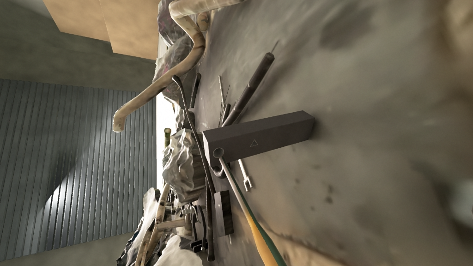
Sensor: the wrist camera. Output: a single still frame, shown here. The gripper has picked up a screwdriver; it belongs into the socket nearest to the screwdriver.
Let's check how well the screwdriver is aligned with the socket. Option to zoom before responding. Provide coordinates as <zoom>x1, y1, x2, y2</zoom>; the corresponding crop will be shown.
<zoom>170, 130, 270, 230</zoom>
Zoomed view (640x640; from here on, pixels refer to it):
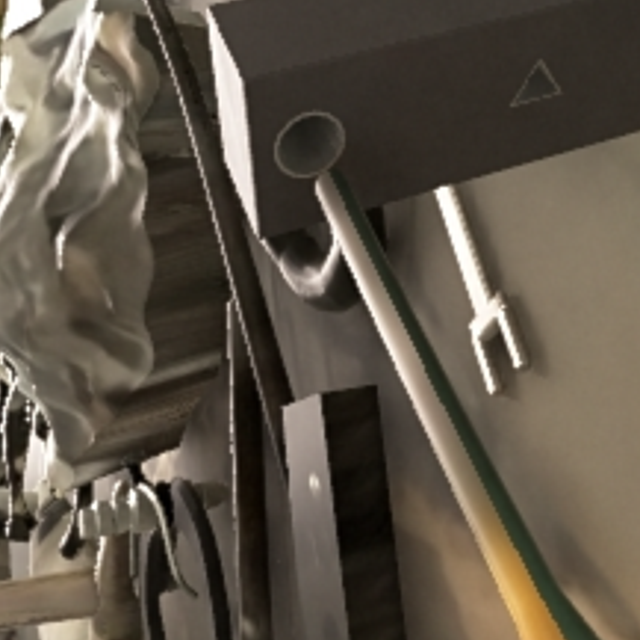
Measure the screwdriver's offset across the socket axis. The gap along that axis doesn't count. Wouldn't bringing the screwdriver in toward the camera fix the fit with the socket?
Yes
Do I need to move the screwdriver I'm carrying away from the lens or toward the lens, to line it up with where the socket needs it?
I need to move it toward the lens.
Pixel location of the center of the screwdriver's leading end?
(329, 181)
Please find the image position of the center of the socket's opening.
(309, 145)
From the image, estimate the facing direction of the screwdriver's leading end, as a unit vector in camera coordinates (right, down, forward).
[-0.40, -0.51, 0.76]
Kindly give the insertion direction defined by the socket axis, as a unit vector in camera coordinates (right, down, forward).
[-0.39, -0.52, 0.76]
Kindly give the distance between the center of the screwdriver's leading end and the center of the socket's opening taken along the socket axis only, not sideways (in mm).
2.5 mm
